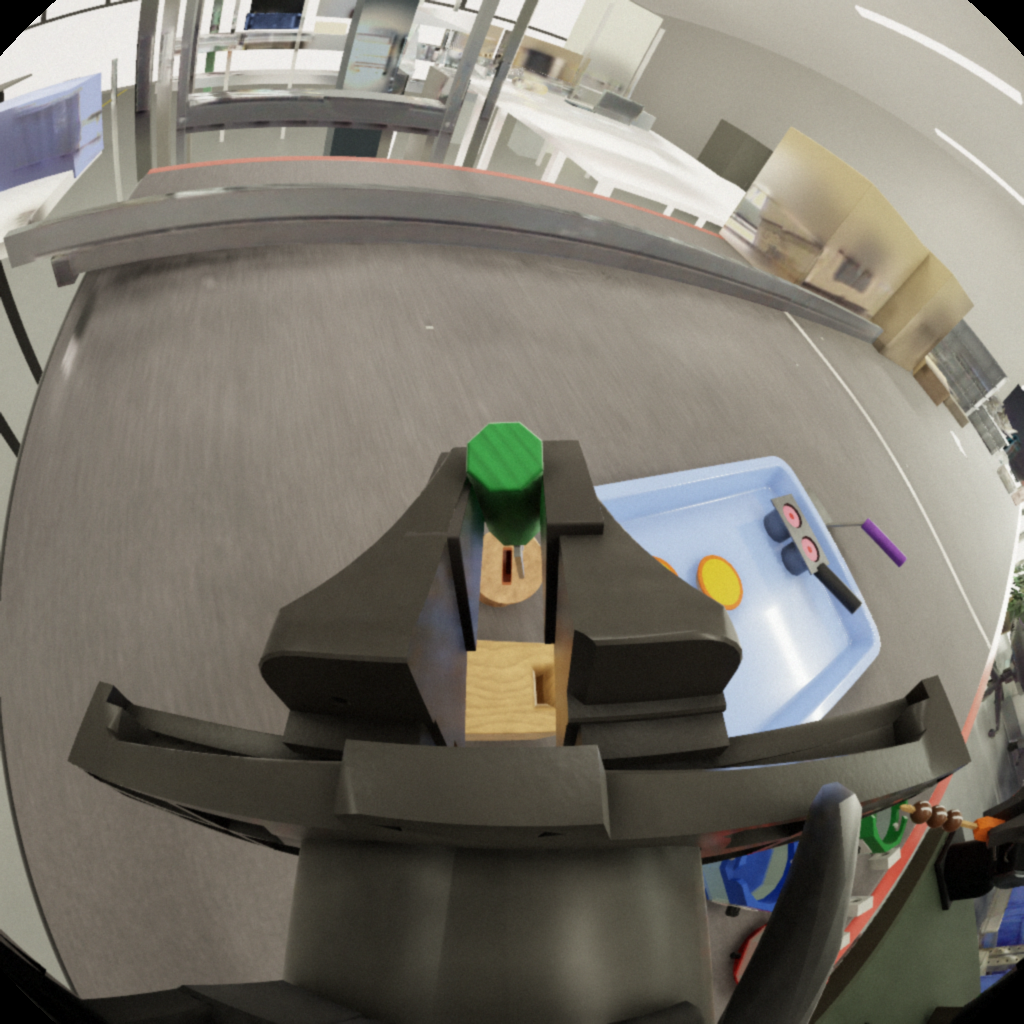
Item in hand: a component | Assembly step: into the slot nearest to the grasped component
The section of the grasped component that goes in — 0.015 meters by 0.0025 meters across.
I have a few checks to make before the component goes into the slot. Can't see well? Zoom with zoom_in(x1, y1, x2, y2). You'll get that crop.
zoom_in(460, 520, 560, 620)
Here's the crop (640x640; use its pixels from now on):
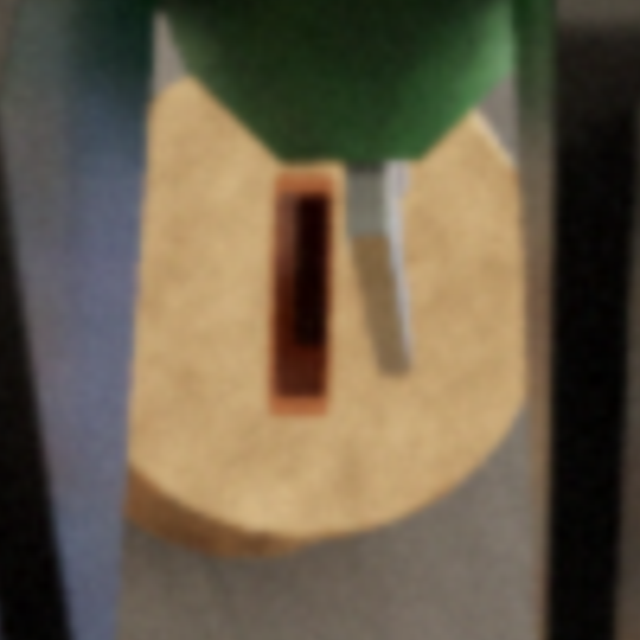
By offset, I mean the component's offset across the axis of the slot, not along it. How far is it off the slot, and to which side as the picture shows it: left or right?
8 mm to the right
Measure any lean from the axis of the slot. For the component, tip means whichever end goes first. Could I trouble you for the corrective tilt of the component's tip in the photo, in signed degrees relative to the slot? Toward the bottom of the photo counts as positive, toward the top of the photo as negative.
-15°
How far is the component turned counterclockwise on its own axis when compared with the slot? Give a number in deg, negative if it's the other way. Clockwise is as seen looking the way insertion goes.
3
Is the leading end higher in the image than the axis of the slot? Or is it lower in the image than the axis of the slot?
higher
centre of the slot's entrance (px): (301, 295)
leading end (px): (393, 272)
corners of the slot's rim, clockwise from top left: (277, 192), (330, 193), (324, 398), (272, 397)
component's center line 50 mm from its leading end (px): (367, 111)
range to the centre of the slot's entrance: 24.7 cm
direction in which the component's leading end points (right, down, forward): [0.05, 0.28, 0.96]
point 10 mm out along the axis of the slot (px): (296, 307)
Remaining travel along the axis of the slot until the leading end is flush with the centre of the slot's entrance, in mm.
Can't tell exactly from nearly end-on: roughly 19 to 44 mm. A look from the side would help.
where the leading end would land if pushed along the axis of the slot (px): (397, 242)
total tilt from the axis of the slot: 15°
